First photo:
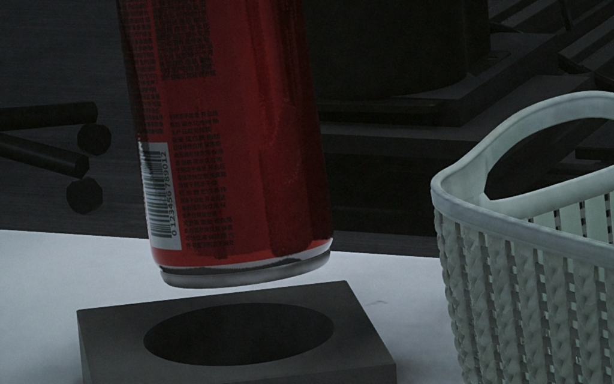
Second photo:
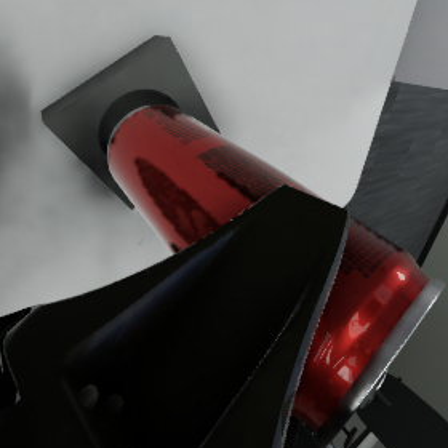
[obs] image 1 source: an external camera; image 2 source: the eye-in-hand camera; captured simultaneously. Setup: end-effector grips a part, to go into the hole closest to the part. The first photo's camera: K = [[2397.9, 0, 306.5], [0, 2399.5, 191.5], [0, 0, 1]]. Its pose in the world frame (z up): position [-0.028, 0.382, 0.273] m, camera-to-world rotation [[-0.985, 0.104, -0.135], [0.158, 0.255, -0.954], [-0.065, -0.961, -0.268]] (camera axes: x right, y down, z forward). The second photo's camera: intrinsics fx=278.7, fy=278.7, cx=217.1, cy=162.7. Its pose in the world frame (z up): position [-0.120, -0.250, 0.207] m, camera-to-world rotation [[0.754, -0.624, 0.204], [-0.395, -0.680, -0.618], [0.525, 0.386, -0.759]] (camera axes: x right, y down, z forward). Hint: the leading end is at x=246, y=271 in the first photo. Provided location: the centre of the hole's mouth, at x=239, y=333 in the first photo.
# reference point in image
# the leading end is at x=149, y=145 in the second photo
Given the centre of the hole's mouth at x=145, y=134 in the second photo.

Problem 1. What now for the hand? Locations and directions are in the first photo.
Swing the part's tail end 3° to the right and 8° nearer to the camera, pivoting on its leading end. Shift the part 3.9 mm to the left and 1.7 mm further from the camera. Then push it straight in.
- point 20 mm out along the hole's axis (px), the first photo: x=234, y=273
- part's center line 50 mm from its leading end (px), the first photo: x=226, y=114
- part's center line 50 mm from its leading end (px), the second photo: x=193, y=185
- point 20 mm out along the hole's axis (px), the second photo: x=155, y=143
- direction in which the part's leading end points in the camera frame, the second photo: [-0.60, -0.45, 0.66]
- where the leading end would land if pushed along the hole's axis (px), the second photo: x=139, y=135
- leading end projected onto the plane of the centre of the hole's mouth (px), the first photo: x=251, y=334
